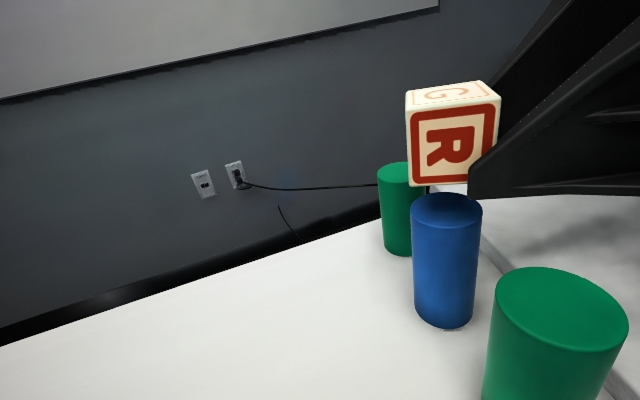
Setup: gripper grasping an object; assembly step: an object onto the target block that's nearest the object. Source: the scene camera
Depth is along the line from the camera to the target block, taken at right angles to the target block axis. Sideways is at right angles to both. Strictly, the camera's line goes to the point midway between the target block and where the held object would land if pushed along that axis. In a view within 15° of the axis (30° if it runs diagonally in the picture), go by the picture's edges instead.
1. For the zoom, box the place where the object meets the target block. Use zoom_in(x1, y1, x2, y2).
zoom_in(320, 0, 550, 230)
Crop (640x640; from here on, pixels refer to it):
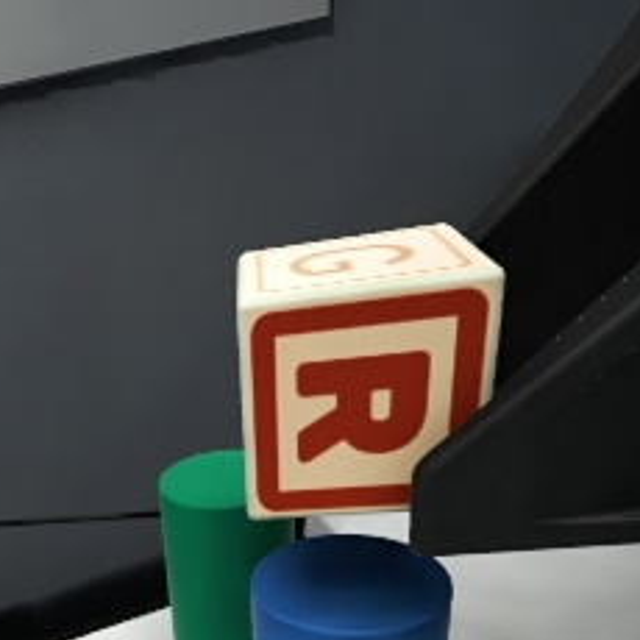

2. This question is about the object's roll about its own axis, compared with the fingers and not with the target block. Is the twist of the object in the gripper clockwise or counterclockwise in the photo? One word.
clockwise

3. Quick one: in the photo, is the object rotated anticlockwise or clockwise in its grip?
It's rotated clockwise in its grip.

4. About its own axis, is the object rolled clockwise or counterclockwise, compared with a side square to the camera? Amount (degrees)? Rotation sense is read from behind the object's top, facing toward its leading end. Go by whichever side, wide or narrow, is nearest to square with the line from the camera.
Counterclockwise, 6 deg

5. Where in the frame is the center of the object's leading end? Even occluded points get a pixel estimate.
[348, 469]

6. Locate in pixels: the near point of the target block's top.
[346, 632]

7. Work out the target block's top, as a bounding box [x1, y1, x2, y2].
[250, 532, 452, 632]

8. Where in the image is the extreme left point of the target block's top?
[250, 574]

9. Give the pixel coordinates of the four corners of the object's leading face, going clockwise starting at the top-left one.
[246, 438], [435, 422], [483, 512], [247, 524]

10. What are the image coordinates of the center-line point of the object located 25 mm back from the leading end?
[349, 291]

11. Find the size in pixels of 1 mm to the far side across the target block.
3.5

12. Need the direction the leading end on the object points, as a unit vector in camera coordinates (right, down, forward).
[0.19, 0.86, 0.47]

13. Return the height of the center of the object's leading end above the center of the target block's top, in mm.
18.2 mm

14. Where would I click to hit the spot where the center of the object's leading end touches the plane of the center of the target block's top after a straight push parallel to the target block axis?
[345, 578]

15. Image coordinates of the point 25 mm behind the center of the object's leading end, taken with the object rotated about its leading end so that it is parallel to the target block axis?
[351, 291]
